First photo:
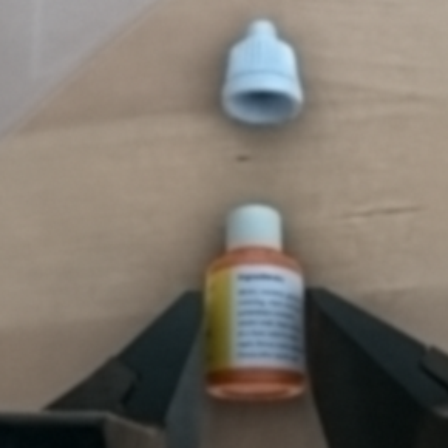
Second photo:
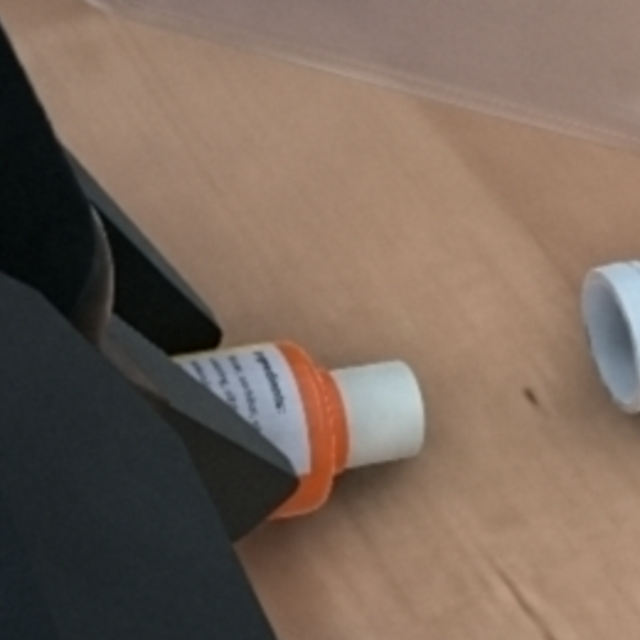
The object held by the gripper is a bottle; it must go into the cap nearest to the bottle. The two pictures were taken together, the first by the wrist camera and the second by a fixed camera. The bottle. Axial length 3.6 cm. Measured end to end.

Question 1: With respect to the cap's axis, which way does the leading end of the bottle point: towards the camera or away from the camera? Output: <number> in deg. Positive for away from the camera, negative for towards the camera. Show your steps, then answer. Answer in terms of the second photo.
If it were straight, the bottle would be seen about 78° from end-on
It's seen about 69° from end-on
Its tail end leans 78 - 69 = 9° towards the camera, so its leading end points away from the camera
Final answer: 9
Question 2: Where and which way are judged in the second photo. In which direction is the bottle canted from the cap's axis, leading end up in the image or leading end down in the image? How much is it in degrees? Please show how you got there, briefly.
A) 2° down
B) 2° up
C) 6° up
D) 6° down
Leading end at [405, 408]
10 mm back along its center line: [319, 422]
If it were straight, that would be at [318, 432]
The difference has a component of 9.2 px up in the image
At about 9.13 px/mm, that's 9.2 / 9.13 = 1.0 mm
Its tail end leans asin(1.0 / 10) = 6° that way, so its leading end points down in the image
Final answer: D
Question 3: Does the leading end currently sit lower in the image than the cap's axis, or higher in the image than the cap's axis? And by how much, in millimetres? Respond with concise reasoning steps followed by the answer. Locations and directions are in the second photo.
Leading end at [405, 408], cap at [610, 342]
Gap along the axis ≈ 24.2 mm
Pushed straight in, it lands at [604, 352]
Its miss has a component of 8.8 px down in the image
Scale that way ≈ 8.65 px/mm
Offset = 8.8 / 8.65 = 1.0 mm
Final answer: 1.0 mm lower
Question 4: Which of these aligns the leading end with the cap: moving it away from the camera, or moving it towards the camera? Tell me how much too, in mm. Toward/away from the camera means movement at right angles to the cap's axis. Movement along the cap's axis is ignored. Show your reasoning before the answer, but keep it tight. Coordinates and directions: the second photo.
The second photo: leading end at [405, 408], cap at [610, 342]
The first photo: leading end at [253, 218], cap at [262, 107]
Let g be the gap along the axis, d the offset away from the second photo's camera, and s the offset downward in the second photo
s ≈ 1.0 mm
In the second photo it looks 24.1 mm out along the axis: 0.95 g + 0.31 d = 24.1
In the first photo it looks -1.7 mm across the axis (right is positive): -0.7 d + 0.71 s = -1.7
Solving: g = 24.2 mm, d = 3.4 mm
Final answer: 3.4 mm towards
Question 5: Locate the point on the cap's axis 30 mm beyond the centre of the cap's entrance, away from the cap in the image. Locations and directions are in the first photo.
[261, 241]
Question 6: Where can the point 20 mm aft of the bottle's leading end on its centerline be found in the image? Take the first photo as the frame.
[254, 310]
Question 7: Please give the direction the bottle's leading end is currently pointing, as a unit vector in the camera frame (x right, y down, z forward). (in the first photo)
[0.03, -0.93, 0.36]
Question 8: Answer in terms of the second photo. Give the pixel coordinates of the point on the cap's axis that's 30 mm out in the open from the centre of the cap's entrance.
[358, 411]
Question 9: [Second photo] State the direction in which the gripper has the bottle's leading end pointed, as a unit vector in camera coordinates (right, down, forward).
[0.85, -0.15, 0.51]
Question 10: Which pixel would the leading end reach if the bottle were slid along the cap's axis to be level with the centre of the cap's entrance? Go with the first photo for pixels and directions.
[254, 114]
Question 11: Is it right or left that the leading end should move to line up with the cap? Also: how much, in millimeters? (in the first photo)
1.7 mm right
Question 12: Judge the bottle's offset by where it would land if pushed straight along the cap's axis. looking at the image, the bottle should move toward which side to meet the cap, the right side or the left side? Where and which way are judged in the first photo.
the right side
